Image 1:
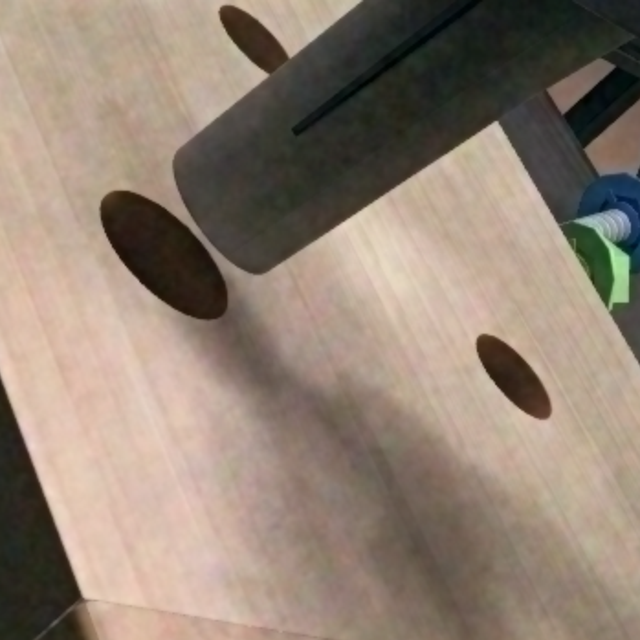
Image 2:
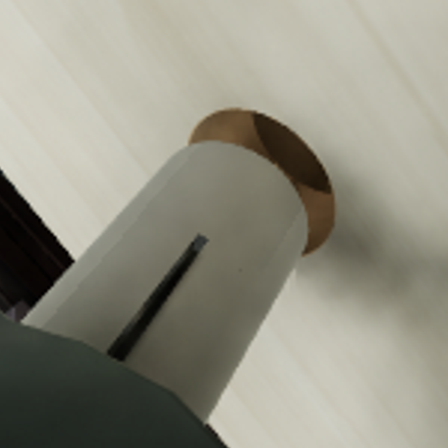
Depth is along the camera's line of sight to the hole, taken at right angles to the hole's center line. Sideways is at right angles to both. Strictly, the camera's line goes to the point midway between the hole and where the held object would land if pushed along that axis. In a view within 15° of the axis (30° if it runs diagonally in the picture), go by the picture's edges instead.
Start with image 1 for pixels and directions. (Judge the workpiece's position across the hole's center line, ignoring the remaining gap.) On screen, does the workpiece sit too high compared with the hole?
No
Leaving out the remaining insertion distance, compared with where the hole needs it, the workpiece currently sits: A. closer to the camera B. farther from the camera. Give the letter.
B
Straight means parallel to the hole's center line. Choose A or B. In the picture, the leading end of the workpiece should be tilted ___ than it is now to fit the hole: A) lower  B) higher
A
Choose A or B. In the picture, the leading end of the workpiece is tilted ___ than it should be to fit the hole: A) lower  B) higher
B
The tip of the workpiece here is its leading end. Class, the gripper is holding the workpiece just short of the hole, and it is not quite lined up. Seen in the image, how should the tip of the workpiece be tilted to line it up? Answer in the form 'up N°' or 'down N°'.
down 8°
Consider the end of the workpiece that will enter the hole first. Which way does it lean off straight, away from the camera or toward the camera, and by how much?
Toward the camera, 2°
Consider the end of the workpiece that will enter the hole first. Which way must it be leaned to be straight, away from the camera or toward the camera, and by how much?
Away from the camera, 2°
